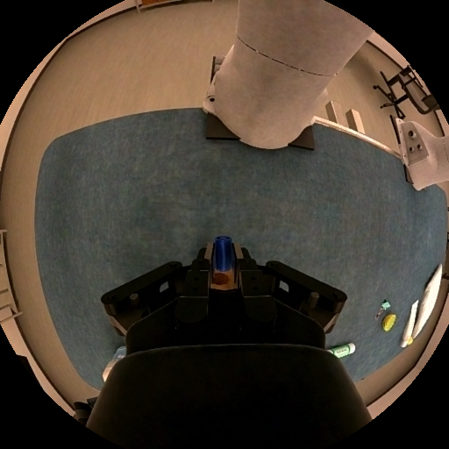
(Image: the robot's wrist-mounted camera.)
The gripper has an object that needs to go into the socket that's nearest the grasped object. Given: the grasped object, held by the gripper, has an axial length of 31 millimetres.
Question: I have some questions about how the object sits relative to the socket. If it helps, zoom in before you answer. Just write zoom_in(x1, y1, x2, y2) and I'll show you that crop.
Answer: zoom_in(170, 210, 270, 310)
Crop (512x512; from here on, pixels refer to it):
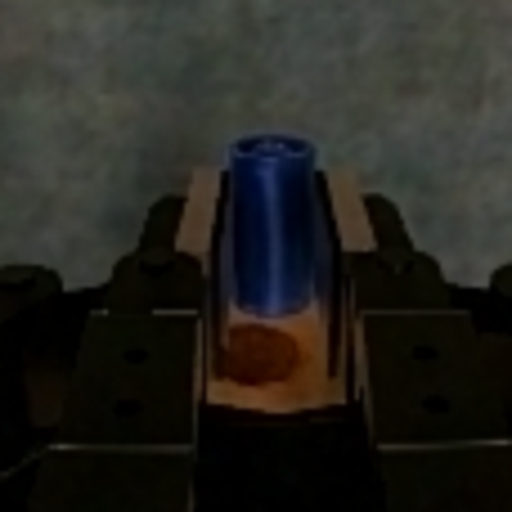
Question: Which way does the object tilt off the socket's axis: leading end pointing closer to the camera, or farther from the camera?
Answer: closer
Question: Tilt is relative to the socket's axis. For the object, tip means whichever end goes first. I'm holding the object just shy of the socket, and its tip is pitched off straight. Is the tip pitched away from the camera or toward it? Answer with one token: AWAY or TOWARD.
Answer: TOWARD
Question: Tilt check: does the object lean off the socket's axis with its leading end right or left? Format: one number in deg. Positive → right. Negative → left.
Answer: 4
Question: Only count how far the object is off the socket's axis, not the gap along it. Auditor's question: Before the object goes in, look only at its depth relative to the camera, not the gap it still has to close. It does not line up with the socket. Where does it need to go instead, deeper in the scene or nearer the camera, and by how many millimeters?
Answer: Deeper in the scene, 2.7 mm
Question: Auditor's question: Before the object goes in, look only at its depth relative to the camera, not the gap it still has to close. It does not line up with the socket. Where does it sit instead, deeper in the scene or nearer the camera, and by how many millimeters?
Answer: Nearer the camera, 2.7 mm
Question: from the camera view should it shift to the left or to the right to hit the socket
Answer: to the left
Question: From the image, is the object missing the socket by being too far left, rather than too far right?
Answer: No
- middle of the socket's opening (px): [252, 353]
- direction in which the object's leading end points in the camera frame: [0.00, 0.98, 0.19]
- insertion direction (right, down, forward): [-0.06, 0.94, 0.33]
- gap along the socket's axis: 15.1 mm
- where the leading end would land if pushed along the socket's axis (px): [268, 362]
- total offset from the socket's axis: 4.2 mm
